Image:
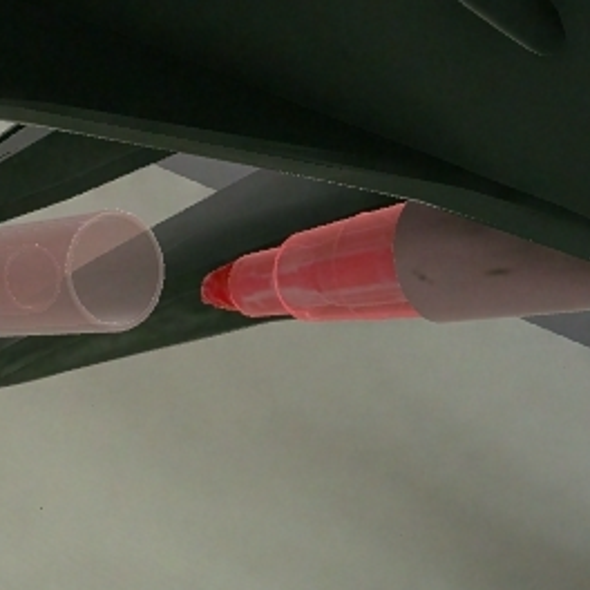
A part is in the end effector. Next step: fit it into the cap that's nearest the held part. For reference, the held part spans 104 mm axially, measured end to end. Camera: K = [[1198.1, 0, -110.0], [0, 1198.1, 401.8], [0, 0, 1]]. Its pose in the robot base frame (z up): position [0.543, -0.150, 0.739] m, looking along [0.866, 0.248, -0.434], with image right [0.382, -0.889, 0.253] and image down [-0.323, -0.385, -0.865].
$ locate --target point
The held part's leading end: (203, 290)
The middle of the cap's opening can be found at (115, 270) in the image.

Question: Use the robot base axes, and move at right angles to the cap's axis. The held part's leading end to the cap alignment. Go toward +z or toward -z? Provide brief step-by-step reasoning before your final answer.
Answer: Move toward the bottom of the picture ≈ -2.7 mm, along [-0.22, -0.43, -0.88]
Move further from the camera ≈ -7.2 mm, along [0.75, -0.65, 0.13]
z: -2.7 × -0.88 + -7.2 × 0.13 = 1.4 mm
Answer: +z
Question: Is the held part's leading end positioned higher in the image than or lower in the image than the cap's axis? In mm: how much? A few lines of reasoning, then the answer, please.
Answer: Leading end at (203, 290), cap at (115, 270)
Gap along the axis ≈ 4.9 mm
Pushed straight in, it lands at (172, 292)
Its miss has a component of 26.4 px toward the bottom of the picture
Scale that way ≈ 9.64 px/mm
Offset = 26.4 / 9.64 = 2.7 mm
Answer: Lower, 2.7 mm
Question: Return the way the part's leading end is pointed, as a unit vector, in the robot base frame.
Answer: [0.55, 0.64, -0.53]
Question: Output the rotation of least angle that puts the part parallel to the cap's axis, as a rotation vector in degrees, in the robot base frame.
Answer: [2, -5, -4]
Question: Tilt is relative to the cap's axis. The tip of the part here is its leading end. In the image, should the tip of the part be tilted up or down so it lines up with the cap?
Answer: up
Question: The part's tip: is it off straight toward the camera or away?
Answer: Toward, by 5°.
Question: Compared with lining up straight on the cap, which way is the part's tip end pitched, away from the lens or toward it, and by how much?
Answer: Toward the lens, 5°
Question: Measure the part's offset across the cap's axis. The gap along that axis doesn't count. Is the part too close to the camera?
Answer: No.
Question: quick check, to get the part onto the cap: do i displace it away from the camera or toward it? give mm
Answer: toward the camera, 7.2 mm
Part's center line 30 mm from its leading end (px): (475, 246)
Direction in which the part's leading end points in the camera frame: [-0.50, 0.04, 0.87]
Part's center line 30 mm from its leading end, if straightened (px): (457, 274)
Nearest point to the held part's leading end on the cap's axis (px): (145, 267)
